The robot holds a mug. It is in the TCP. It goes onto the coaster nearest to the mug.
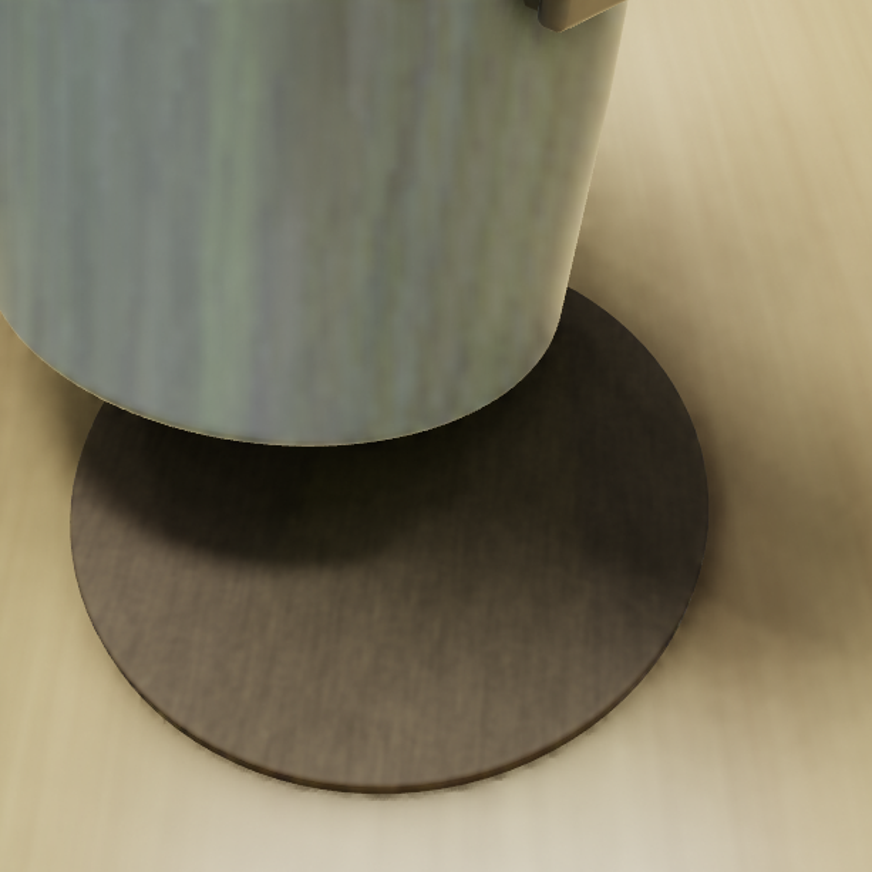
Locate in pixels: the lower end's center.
x=284, y=259

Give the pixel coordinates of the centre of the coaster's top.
x=390, y=474

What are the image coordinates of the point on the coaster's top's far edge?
x=354, y=244

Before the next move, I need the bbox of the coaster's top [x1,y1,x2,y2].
[69, 242, 710, 780]

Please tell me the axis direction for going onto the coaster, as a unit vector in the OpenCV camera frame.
[0.00, 0.56, 0.83]

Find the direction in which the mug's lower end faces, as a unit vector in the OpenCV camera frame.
[-0.16, 0.72, 0.67]

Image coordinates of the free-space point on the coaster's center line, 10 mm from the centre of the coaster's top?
x=387, y=438

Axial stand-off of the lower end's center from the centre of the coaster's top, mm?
19.3 mm

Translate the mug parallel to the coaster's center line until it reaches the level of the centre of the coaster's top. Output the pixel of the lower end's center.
x=298, y=336

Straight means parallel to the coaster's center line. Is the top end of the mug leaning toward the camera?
No

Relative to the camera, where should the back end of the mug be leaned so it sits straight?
Toward the camera

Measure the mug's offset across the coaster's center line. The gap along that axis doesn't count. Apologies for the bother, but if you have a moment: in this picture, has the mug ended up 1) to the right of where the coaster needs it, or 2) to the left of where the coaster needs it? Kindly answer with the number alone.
2

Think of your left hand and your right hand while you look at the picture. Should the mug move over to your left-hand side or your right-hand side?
It should move over to the right-hand side.

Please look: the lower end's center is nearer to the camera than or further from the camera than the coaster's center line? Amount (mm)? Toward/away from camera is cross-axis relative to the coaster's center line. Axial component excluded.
31.0 mm further

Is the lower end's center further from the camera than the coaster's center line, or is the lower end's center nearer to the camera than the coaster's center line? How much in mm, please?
31.0 mm further
